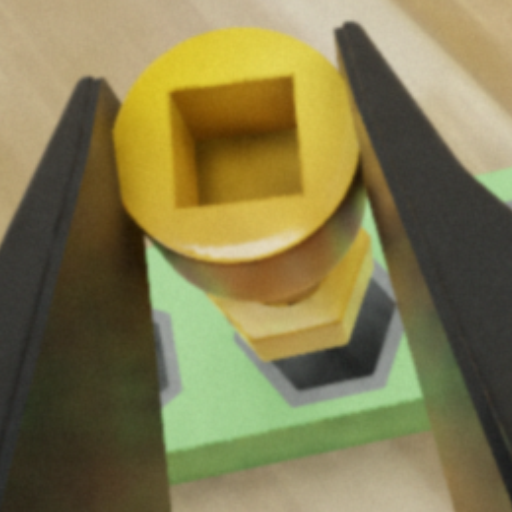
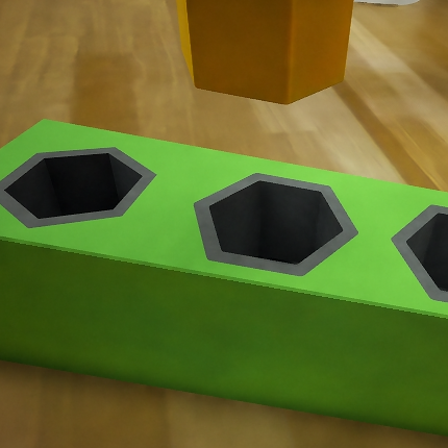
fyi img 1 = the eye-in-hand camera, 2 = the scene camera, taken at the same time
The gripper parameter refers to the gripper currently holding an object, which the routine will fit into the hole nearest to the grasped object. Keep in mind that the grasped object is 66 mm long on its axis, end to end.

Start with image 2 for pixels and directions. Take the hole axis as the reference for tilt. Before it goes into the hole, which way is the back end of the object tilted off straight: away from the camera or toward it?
The back end is tilted 2° toward the camera.
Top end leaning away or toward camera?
toward
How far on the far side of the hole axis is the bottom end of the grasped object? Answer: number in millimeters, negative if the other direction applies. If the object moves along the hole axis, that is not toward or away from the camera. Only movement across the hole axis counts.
-2
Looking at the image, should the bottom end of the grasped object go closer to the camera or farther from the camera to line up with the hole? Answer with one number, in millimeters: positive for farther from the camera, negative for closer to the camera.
2
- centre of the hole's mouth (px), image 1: (322, 319)
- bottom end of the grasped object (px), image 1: (292, 284)
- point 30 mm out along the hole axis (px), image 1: (308, 277)
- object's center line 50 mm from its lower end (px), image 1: (253, 188)
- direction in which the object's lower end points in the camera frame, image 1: [0.08, 0.25, 0.96]
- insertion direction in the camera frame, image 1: [0.09, 0.29, 0.95]
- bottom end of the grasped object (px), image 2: (263, 66)
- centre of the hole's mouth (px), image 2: (276, 218)
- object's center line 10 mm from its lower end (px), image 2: (263, 7)
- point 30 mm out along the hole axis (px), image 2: (281, 94)
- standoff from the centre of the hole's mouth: 36 mm
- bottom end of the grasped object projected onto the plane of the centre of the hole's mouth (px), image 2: (261, 222)
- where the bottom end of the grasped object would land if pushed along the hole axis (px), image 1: (311, 333)
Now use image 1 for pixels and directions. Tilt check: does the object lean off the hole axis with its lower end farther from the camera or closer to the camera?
farther
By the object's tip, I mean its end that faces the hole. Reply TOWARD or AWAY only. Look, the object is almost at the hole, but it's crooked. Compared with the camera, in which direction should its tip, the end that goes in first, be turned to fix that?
TOWARD
